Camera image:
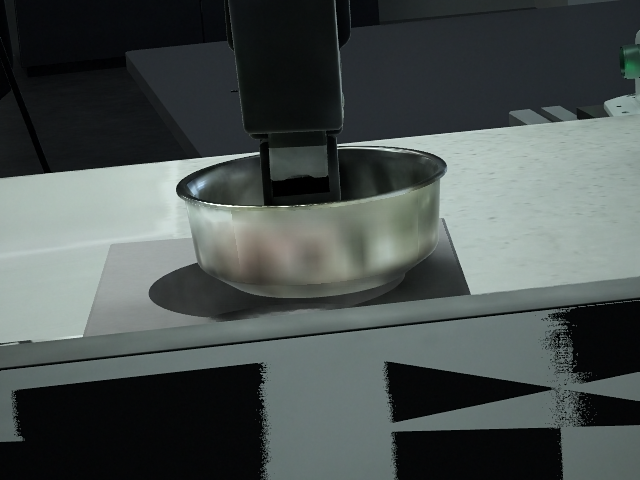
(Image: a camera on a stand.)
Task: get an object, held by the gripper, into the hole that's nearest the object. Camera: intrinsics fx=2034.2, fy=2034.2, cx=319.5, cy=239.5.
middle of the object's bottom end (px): [319, 273]
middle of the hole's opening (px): [276, 281]
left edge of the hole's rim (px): [148, 291]
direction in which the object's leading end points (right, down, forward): [0.08, 0.97, 0.24]
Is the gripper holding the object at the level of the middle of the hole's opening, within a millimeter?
yes
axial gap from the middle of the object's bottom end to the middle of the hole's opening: 0.4 mm
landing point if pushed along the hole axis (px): [319, 275]
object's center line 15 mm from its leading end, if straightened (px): [315, 224]
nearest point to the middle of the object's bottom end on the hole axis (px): [276, 279]
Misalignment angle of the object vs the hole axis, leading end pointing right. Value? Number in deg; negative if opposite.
0.5
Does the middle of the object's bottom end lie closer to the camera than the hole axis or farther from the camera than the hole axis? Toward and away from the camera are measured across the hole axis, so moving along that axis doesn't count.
farther
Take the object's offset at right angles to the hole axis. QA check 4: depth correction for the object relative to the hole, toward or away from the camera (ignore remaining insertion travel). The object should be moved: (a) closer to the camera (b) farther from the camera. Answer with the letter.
a
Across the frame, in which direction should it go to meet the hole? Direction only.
left
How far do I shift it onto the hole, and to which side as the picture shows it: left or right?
12.8 mm to the left
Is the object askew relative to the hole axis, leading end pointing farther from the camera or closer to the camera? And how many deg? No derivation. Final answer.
0.4° closer
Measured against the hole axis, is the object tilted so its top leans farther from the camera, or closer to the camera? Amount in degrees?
0.4° farther
